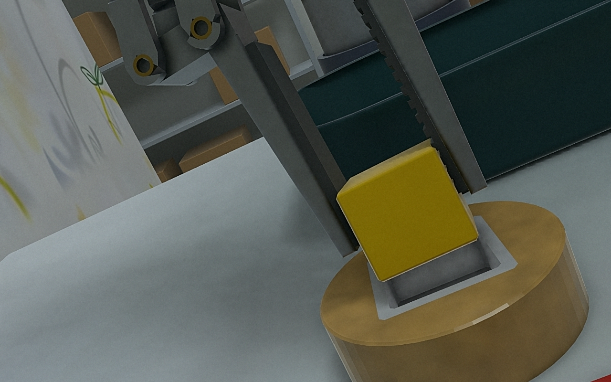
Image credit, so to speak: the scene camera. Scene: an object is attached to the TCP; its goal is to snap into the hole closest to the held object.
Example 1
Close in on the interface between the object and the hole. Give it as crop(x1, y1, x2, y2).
crop(330, 122, 590, 382)
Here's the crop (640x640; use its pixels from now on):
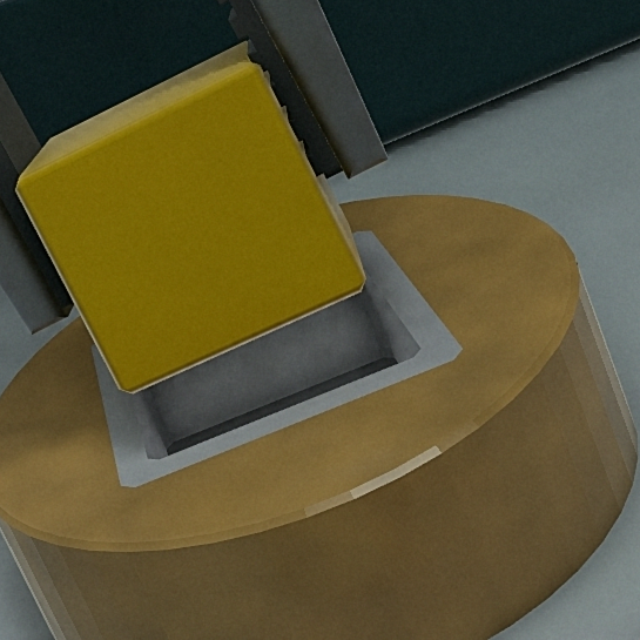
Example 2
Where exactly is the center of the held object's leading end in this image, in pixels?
[244, 310]
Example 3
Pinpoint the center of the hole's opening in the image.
[256, 347]
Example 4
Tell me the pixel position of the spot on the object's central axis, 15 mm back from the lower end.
[185, 196]
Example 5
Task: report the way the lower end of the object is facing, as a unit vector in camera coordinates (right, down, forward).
[0.46, 0.88, 0.06]
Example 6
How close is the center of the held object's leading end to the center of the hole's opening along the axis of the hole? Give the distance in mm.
6.0 mm
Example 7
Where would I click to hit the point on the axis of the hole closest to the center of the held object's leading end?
[237, 305]
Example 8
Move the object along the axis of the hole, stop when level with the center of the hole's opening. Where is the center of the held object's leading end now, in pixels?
[263, 353]
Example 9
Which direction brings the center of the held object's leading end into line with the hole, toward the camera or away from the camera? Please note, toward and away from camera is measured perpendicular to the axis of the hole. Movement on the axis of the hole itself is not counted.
Away
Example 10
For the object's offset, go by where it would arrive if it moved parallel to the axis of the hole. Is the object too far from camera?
No
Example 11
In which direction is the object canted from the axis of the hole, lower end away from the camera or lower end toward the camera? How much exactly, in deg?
11° toward
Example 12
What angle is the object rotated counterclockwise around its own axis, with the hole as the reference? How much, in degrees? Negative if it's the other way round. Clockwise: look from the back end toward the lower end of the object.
-6
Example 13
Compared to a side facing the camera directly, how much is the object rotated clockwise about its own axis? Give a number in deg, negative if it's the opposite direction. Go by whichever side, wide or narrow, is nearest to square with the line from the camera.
7
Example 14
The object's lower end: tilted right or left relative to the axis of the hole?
Right
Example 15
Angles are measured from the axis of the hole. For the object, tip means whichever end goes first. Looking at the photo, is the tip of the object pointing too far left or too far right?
It's pointing too far right.
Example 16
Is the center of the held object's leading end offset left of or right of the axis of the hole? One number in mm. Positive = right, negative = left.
0.4
